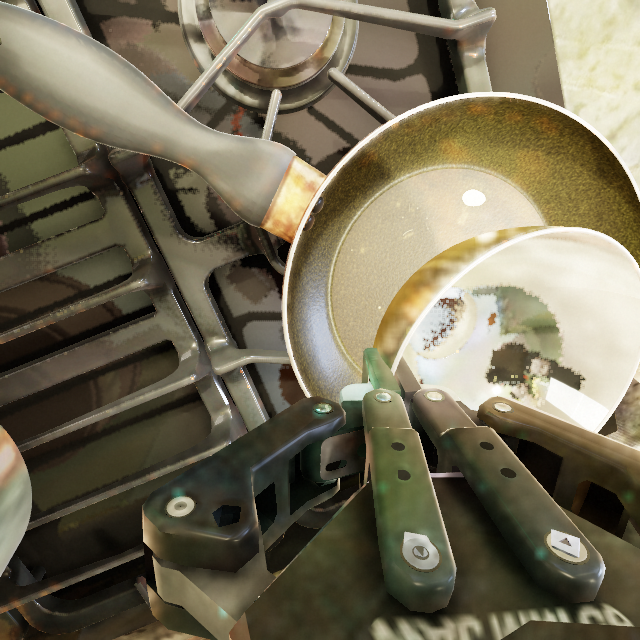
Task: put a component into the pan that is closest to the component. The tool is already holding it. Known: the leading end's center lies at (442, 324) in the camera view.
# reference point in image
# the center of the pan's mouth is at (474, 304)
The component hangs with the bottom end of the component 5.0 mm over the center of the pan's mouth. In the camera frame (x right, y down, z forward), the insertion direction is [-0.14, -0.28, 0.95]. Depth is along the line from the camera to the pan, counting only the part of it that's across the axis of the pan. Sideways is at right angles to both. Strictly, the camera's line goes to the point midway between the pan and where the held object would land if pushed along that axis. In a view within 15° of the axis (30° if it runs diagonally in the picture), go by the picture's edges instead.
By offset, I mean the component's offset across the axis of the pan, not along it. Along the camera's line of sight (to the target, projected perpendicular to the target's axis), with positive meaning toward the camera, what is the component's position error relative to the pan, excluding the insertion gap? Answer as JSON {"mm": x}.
{"mm": 12}
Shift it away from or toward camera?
Away
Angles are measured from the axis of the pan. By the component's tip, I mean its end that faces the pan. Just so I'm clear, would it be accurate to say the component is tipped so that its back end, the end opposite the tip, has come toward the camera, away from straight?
No
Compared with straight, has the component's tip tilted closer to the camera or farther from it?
Closer to the camera.
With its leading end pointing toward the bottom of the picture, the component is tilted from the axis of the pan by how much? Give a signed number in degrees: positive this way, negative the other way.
-1
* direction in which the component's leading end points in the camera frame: [-0.30, -0.39, 0.87]
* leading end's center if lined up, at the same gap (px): (478, 306)
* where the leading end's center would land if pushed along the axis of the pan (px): (438, 321)
